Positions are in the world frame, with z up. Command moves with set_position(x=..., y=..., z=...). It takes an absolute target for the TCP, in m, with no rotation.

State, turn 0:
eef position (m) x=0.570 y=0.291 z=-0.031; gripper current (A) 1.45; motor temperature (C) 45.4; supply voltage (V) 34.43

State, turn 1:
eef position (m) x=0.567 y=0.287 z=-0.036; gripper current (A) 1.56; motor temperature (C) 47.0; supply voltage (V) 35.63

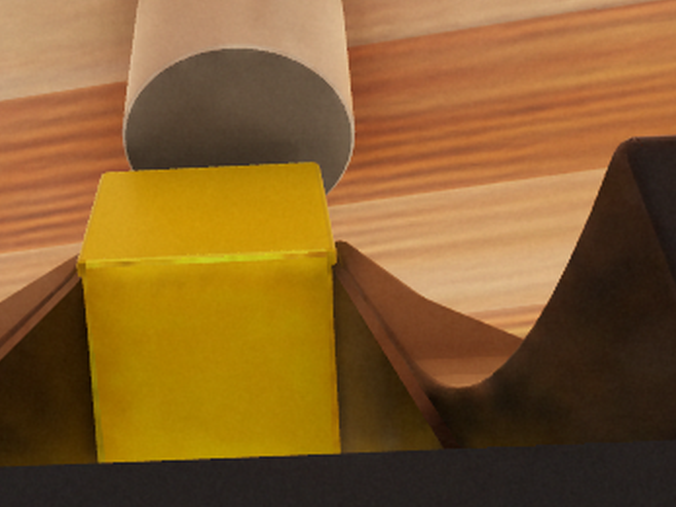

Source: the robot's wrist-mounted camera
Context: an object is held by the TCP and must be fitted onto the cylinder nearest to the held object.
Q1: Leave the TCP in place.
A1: set_position(x=0.567, y=0.287, z=-0.036)
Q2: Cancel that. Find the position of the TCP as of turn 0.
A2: x=0.570 y=0.291 z=-0.031
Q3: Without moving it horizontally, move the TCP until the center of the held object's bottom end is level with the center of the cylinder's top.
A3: set_position(x=0.567, y=0.287, z=-0.044)
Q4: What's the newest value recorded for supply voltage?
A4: 35.63 V
